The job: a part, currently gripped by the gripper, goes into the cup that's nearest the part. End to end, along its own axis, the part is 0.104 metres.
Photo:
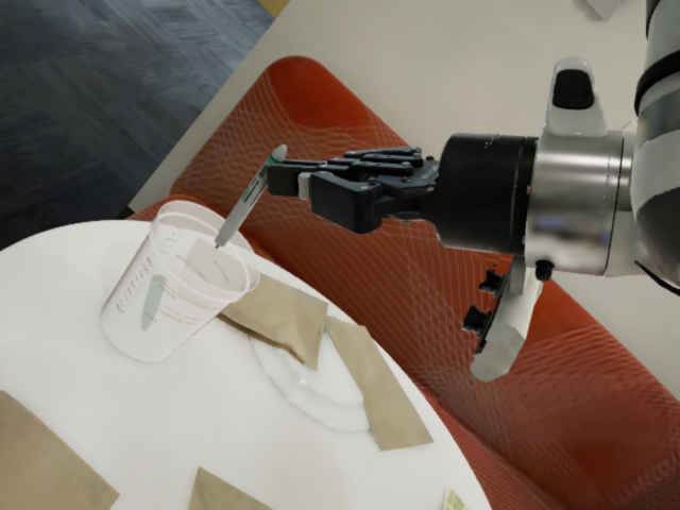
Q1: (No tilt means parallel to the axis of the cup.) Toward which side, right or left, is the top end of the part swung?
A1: left

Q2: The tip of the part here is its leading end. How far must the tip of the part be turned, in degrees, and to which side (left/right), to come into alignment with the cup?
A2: 6 degrees, left

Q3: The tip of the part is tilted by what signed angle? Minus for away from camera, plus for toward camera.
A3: -3°

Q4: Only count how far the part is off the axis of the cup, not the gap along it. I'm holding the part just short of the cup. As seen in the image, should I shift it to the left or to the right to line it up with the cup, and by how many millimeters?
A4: To the left, 4.2 mm
